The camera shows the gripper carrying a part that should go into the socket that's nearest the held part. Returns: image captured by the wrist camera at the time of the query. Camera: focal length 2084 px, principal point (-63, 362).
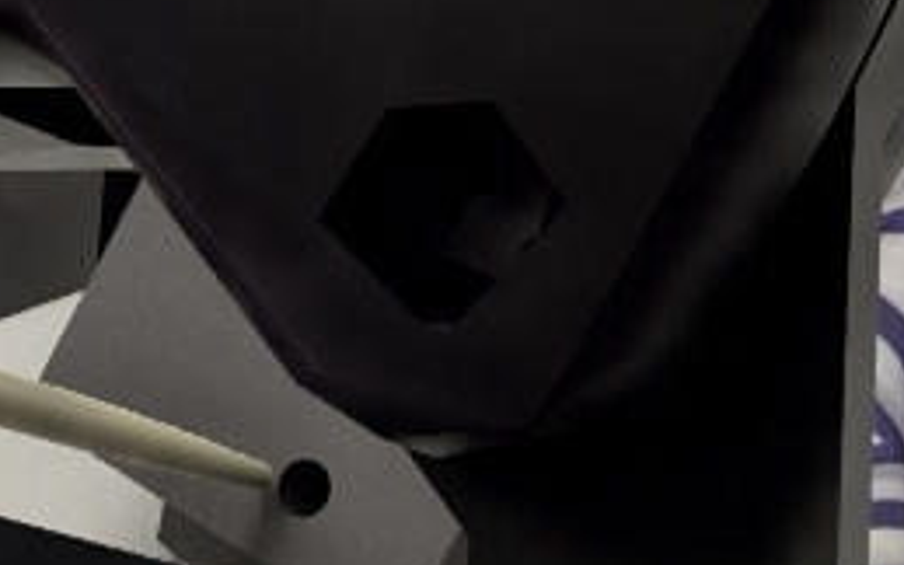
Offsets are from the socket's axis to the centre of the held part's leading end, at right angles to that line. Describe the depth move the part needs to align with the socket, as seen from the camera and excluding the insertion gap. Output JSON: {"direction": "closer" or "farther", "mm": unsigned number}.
{"direction": "closer", "mm": 4.0}
